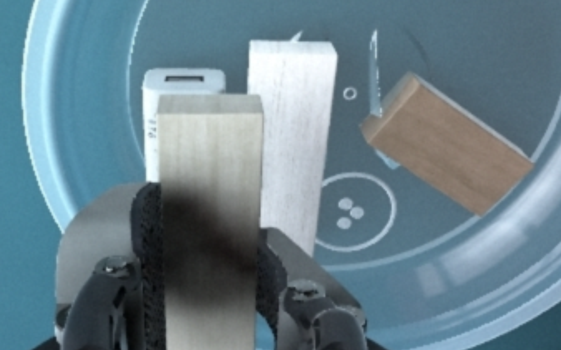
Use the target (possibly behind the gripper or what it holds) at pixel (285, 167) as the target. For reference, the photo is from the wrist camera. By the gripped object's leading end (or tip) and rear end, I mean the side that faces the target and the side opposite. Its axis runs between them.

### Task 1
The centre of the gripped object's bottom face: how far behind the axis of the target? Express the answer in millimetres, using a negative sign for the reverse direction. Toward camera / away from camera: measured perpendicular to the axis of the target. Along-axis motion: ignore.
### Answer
-4.8

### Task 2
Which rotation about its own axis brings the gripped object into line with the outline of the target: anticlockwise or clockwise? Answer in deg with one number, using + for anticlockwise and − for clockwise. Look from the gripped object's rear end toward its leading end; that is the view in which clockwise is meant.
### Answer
-1

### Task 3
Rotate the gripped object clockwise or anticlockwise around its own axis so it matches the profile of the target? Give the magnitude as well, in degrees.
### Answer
1° clockwise

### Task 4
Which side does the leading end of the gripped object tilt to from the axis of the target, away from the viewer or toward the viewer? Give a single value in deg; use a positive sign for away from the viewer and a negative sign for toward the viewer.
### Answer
+1

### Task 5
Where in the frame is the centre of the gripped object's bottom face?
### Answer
(209, 223)

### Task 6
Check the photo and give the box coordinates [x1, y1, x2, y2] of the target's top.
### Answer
[239, 52, 339, 263]

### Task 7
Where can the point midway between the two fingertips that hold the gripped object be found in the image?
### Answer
(209, 243)

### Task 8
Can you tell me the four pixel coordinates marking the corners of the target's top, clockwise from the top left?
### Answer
(251, 52), (339, 54), (313, 263), (239, 262)

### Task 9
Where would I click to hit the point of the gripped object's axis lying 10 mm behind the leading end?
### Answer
(210, 241)

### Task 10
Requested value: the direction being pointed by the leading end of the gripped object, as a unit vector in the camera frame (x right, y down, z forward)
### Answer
[-0.01, -0.44, 0.90]

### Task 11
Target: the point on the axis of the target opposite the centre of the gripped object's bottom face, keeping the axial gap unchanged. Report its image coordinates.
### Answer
(298, 225)
